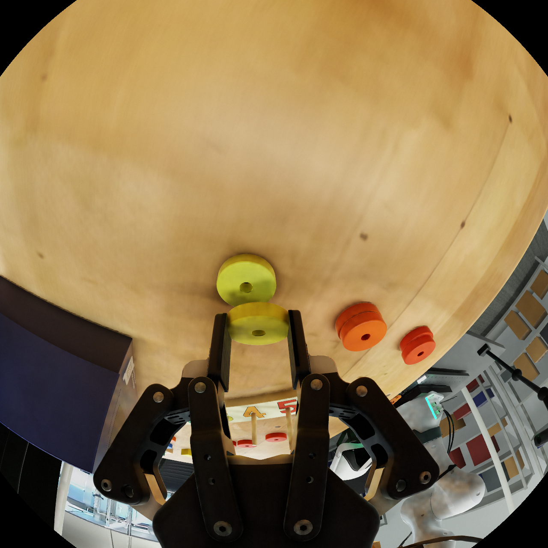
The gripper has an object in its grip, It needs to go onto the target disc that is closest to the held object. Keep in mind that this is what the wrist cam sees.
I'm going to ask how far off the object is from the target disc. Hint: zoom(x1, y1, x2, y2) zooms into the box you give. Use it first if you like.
zoom(200, 250, 320, 370)
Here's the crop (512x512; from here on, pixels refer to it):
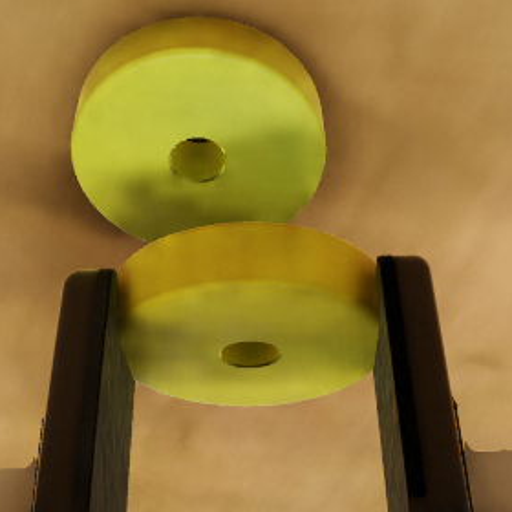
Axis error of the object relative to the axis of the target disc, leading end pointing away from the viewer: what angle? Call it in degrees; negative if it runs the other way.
-15
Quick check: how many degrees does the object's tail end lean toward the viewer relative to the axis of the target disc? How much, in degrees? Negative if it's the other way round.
-15
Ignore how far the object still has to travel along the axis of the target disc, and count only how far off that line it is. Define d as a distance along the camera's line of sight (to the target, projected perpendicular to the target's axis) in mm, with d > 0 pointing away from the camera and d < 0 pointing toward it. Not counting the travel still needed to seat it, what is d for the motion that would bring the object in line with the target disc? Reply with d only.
-10.5
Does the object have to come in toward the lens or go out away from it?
in
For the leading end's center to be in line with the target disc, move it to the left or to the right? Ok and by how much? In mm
7.0 mm left
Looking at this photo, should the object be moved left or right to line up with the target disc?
It should be moved left.
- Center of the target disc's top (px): [197, 160]
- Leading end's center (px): [248, 292]
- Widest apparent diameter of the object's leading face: 272 px
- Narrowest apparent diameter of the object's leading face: 133 px
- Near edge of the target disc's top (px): [197, 50]
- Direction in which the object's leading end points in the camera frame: [-0.06, -0.77, 0.64]
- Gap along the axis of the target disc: 15.2 mm
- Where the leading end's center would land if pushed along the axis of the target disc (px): [246, 218]
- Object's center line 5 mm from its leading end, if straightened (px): [249, 320]
